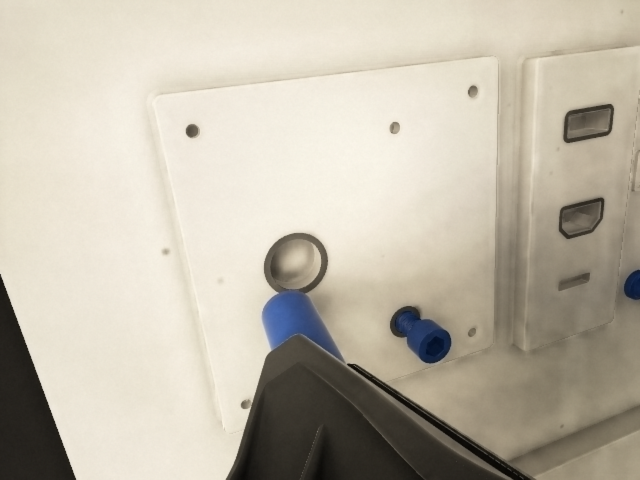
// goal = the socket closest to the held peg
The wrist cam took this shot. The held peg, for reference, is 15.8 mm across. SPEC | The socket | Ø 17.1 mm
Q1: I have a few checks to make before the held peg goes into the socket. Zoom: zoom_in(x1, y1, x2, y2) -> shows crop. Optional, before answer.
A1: zoom_in(160, 190, 370, 400)
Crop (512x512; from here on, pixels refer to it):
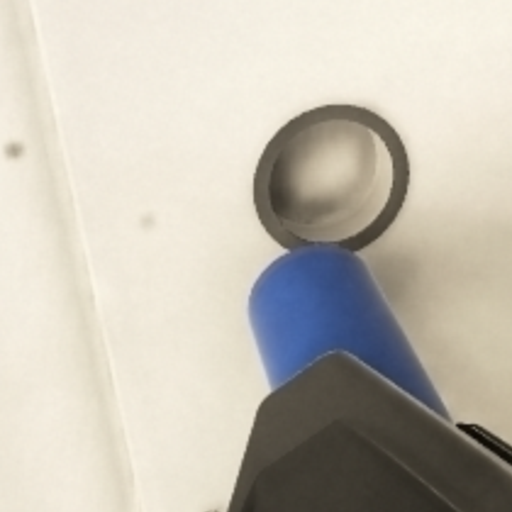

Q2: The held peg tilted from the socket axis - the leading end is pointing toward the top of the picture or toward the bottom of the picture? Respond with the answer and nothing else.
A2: Up

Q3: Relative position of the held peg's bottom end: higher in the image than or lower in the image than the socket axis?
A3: Lower
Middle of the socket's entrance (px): (333, 182)
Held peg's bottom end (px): (312, 301)
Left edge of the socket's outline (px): (268, 190)
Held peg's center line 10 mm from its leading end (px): (331, 346)
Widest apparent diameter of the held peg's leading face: 133 px
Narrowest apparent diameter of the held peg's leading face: 111 px
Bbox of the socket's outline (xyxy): [269, 120, 394, 244]
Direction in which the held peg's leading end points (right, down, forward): [-0.28, -0.36, 0.89]
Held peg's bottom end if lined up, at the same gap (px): (367, 221)
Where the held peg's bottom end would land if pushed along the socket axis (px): (282, 256)
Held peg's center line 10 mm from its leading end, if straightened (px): (337, 339)
